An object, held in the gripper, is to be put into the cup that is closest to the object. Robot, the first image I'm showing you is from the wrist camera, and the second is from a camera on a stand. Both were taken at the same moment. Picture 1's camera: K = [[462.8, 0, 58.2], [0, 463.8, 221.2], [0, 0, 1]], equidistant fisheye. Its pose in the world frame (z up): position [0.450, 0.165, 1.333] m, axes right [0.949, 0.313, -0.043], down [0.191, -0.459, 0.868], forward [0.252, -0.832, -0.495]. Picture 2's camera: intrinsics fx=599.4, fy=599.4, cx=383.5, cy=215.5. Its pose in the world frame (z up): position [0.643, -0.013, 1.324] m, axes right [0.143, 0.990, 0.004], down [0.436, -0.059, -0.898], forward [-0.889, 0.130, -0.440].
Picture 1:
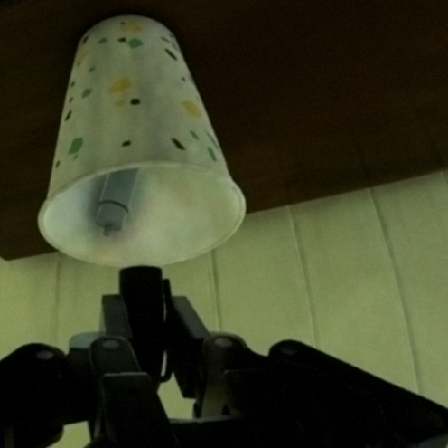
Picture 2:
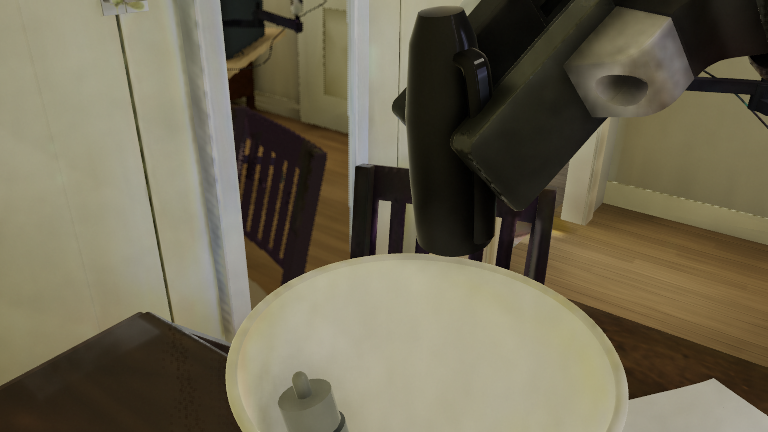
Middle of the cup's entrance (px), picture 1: (141, 224)
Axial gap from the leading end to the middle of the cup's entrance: 26 mm
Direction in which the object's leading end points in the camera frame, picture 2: [0.11, 0.85, 0.51]
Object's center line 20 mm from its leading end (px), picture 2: (449, 154)
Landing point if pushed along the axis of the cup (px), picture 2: (448, 329)

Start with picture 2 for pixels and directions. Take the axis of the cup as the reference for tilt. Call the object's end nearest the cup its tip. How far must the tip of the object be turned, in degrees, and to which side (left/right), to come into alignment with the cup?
6 degrees, left

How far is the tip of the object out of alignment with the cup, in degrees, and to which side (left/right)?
6 degrees, right
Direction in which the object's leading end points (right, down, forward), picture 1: [0.02, -0.93, 0.37]
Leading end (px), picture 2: (454, 235)
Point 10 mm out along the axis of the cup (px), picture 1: (142, 245)

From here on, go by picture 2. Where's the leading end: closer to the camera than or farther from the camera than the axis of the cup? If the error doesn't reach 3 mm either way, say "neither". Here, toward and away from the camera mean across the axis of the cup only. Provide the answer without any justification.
Farther

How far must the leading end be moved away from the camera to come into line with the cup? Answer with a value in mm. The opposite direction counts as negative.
-7
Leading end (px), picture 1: (140, 271)
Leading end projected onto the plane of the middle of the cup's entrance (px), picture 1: (137, 213)

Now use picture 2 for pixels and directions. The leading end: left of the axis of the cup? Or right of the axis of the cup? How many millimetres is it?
6 mm right
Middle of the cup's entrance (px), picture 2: (422, 346)
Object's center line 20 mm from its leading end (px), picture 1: (142, 322)
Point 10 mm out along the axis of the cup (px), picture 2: (423, 311)

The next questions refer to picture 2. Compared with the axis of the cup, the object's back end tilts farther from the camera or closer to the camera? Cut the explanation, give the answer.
Closer

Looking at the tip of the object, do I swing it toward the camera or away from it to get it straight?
Toward
